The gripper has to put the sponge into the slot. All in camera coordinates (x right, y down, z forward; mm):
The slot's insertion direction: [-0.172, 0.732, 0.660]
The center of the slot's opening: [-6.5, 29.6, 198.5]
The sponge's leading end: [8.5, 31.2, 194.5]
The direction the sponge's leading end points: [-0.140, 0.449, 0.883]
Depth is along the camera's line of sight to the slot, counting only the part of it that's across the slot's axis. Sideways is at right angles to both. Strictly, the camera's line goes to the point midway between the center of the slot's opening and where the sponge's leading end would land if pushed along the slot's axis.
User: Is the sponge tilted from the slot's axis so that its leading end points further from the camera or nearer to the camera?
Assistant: further
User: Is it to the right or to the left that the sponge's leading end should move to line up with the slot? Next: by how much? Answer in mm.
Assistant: left, 15 mm
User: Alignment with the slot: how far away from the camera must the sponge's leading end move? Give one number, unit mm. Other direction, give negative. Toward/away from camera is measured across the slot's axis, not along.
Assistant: 1
